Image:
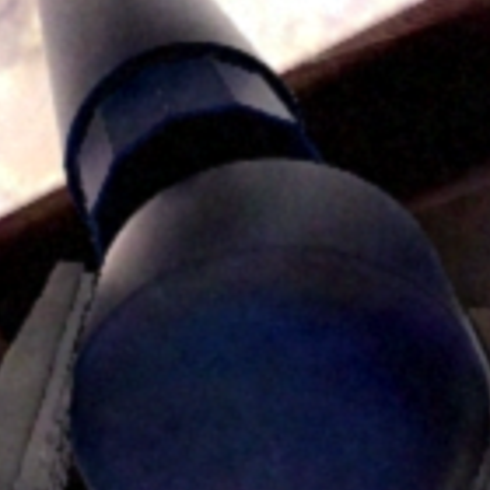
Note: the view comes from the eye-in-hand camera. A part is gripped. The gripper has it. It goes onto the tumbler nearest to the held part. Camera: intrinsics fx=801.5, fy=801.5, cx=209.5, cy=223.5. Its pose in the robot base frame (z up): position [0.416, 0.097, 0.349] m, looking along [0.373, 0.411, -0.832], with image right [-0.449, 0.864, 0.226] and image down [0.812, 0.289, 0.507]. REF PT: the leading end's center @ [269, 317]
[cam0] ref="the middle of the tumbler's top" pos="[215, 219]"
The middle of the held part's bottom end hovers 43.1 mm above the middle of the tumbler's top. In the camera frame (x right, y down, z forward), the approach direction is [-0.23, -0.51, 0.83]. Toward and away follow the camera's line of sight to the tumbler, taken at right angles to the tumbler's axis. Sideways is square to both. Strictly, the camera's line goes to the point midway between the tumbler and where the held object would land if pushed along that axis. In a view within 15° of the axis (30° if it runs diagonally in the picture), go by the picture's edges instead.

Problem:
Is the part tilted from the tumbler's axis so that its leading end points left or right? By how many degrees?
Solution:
Right, 12°
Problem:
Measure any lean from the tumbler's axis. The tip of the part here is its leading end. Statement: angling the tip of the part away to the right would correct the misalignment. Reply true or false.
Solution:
false
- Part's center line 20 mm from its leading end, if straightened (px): [303, 388]
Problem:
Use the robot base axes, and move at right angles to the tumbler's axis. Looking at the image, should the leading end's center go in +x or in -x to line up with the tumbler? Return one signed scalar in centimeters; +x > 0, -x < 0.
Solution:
0.33
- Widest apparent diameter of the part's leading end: 349 px
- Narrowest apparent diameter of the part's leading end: 291 px
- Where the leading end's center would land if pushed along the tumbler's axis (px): [216, 206]
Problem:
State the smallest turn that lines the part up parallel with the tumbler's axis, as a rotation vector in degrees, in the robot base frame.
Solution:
[-15, -3, 0]
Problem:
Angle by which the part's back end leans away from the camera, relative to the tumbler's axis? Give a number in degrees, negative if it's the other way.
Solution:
-9
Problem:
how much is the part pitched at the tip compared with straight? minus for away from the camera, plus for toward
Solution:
-9°
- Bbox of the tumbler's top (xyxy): [89, 102, 331, 319]
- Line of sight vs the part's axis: 34°
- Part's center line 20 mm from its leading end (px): [273, 384]
